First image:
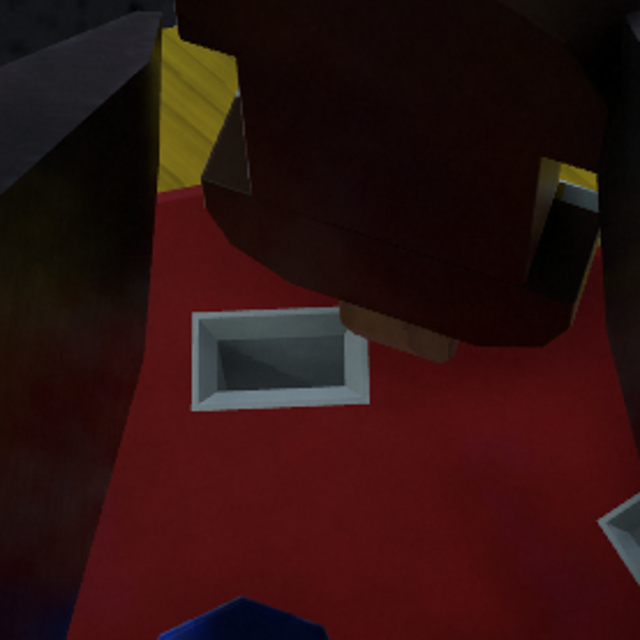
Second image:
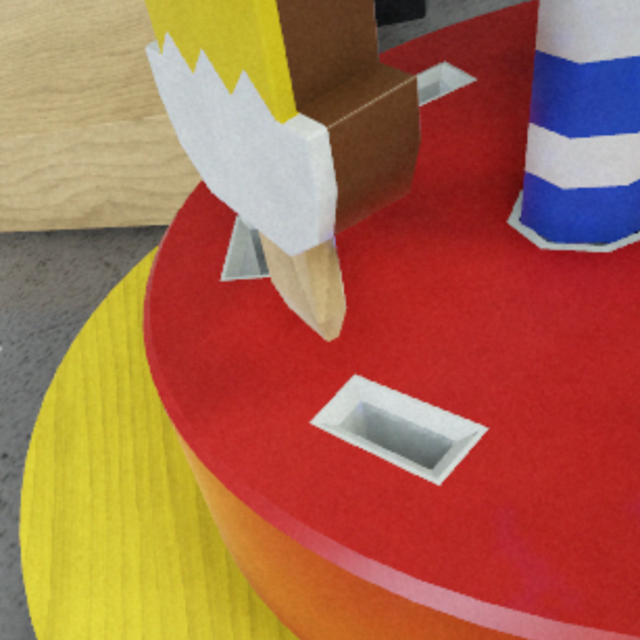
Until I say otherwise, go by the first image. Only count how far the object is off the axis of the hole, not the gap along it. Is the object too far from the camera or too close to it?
Too close to the camera, by 2.6 mm.
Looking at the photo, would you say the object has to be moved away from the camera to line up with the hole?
Yes
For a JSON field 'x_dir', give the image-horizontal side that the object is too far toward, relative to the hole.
right
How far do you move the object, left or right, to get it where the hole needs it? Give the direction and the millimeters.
9.5 mm left
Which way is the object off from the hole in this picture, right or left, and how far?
Right, 9.5 mm
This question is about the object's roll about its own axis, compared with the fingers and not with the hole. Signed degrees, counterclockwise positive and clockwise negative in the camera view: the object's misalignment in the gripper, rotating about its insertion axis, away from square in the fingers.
-19.0°
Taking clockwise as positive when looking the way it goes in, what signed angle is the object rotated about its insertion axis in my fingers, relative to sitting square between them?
19.0°
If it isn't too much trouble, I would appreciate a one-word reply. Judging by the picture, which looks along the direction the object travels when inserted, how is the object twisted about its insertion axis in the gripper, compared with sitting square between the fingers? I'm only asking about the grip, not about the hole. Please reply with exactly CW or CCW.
CW
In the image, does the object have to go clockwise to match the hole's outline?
No.
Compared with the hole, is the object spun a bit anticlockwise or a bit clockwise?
clockwise
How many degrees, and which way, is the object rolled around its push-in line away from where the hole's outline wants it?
21.5° clockwise.
